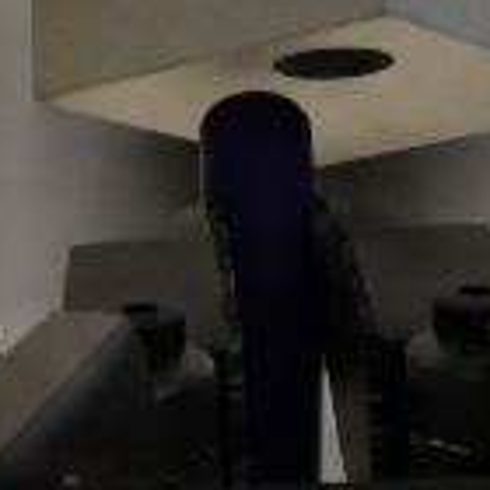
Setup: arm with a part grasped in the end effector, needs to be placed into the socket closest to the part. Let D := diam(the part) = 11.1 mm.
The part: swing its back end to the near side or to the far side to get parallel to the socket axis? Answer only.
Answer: Far side
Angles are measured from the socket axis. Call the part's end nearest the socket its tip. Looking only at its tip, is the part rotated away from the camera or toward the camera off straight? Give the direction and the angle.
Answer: Away from the camera, 24°
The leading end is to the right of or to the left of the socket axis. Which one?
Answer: Left
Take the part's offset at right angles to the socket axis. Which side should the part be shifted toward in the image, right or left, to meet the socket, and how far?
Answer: Right, 8 mm
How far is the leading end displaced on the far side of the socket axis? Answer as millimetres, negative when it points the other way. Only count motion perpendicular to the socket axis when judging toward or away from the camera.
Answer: 2
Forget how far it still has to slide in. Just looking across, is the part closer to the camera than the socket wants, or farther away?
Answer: farther away
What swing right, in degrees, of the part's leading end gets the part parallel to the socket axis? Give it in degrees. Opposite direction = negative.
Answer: 1
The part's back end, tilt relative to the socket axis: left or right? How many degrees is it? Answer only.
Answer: Right, 1°
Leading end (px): (254, 122)
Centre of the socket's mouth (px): (333, 63)
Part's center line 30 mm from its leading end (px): (270, 389)
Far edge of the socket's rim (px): (333, 79)
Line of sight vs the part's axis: 52°
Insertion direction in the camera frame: [-0.04, -0.93, 0.37]
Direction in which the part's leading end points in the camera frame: [-0.03, -0.70, 0.71]
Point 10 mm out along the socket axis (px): (340, 164)
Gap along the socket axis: 5 mm
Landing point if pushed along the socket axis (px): (251, 74)
